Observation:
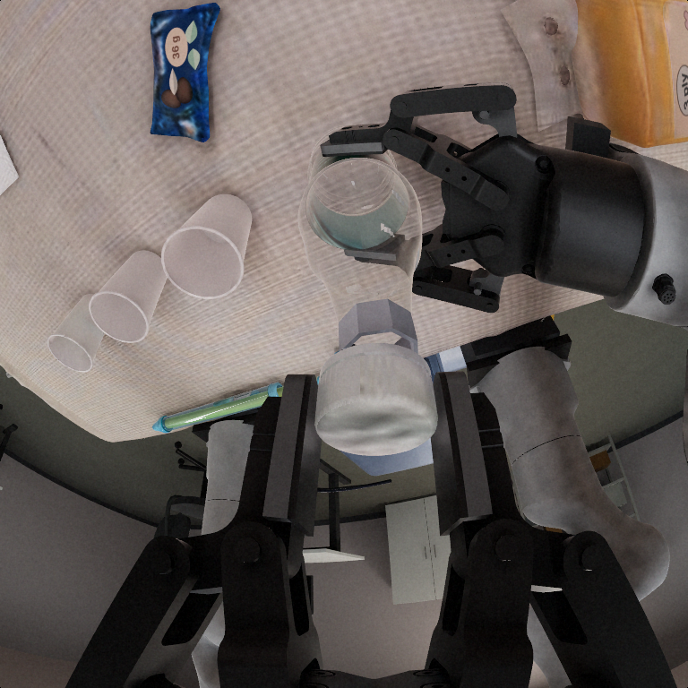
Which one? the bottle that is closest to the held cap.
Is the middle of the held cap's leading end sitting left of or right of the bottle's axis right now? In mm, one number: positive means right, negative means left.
-2
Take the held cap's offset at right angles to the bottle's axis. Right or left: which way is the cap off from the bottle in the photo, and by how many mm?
Left, 2 mm
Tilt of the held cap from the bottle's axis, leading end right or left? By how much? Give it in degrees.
Right, 4 deg
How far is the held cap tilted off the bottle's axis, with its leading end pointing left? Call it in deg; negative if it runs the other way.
-4
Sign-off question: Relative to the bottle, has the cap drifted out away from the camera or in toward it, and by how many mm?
In toward the camera, 5 mm
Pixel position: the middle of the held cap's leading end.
(375, 380)
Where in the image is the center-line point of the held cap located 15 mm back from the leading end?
(376, 427)
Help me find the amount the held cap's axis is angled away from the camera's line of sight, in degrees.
54 deg
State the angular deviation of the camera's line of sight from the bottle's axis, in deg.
51 deg
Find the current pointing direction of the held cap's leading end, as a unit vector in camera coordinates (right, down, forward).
[0.03, -0.74, 0.67]
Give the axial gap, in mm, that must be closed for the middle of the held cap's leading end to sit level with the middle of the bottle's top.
12 mm
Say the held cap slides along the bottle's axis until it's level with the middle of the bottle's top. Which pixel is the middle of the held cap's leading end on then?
(371, 347)
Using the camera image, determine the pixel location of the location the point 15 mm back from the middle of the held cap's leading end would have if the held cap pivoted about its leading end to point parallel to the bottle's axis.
(380, 427)
